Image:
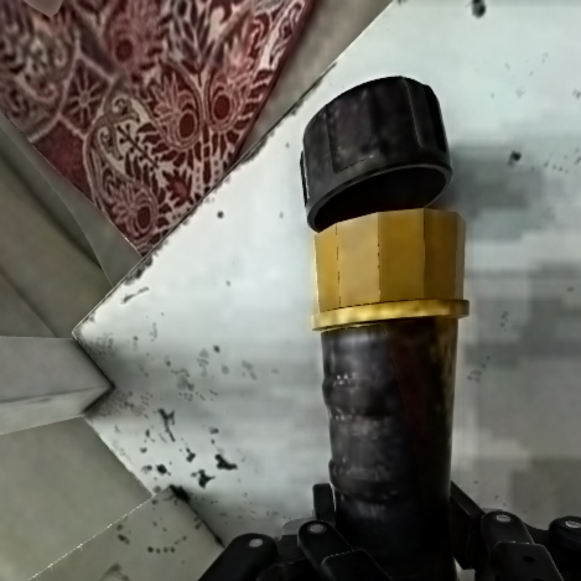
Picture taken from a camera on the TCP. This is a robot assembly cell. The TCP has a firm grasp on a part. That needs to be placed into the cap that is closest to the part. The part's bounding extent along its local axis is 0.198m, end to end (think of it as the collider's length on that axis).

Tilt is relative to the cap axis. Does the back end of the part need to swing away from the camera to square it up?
No

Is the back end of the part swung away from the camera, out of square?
Yes

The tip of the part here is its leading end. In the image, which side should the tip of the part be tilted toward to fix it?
Left

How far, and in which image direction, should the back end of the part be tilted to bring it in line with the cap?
9° to the right

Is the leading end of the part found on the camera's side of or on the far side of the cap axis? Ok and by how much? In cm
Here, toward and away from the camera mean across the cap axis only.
2.58 cm to the camera's side

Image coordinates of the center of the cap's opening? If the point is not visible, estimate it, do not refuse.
(377, 205)

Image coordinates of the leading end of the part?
(386, 234)

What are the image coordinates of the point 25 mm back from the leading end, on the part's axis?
(387, 320)

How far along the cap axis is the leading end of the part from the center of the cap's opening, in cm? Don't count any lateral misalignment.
1.73 cm

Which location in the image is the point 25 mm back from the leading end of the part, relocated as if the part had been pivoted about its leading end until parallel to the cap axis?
(399, 318)

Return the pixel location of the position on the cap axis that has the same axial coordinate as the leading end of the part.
(386, 256)

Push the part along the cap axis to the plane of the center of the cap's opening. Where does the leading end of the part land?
(376, 172)

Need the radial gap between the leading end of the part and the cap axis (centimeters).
2.58
